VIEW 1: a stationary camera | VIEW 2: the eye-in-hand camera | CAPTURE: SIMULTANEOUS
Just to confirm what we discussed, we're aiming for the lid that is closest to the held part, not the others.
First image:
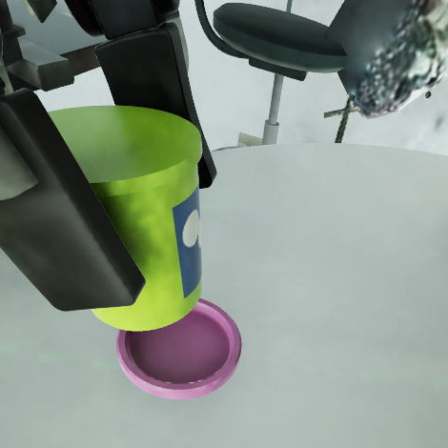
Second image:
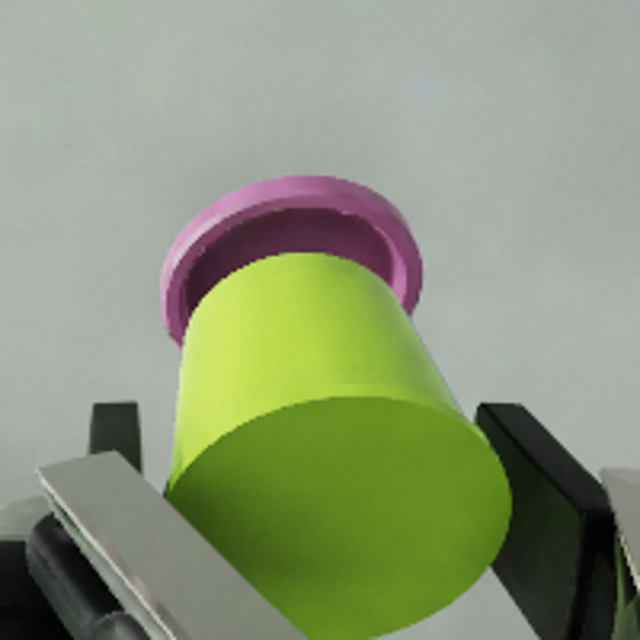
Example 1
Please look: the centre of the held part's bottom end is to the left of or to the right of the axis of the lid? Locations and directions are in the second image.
Left
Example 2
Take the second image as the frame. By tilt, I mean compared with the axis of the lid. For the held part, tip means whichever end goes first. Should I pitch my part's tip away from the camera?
No.
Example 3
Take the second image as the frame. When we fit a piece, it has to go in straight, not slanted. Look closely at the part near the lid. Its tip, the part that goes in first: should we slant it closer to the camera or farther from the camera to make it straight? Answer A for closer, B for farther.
A
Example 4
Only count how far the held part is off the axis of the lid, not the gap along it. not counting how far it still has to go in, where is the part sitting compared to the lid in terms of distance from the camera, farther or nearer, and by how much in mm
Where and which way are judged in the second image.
nearer, 9.3 mm
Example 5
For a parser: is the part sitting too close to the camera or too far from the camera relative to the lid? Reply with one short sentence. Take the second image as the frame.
It is too close to the camera.
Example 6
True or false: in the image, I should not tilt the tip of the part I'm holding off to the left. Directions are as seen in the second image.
True
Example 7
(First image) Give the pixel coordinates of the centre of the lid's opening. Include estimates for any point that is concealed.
x=180, y=337
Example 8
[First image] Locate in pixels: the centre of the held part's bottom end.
x=148, y=292
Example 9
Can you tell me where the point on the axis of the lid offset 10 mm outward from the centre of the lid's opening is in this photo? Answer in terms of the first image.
x=179, y=320
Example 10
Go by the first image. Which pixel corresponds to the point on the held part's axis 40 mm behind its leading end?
x=111, y=163
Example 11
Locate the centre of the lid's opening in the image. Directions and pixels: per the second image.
x=291, y=296
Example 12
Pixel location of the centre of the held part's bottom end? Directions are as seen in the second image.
x=293, y=340
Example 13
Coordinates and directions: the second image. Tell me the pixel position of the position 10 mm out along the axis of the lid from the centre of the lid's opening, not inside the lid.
x=297, y=329
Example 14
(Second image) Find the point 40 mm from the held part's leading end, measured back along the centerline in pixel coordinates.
x=338, y=496
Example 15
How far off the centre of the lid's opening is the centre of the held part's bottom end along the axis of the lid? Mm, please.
23.7 mm
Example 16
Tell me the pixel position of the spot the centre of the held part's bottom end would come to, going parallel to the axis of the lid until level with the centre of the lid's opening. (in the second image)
x=278, y=259
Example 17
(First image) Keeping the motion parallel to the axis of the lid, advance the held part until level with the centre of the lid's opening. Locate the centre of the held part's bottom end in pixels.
x=155, y=339
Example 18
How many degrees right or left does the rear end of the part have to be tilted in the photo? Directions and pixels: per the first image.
6° right.
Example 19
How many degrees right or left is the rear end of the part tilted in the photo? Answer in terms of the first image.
6° left.
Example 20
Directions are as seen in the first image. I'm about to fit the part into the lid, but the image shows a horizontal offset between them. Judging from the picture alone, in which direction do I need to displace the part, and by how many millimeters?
Right, 9.4 mm.
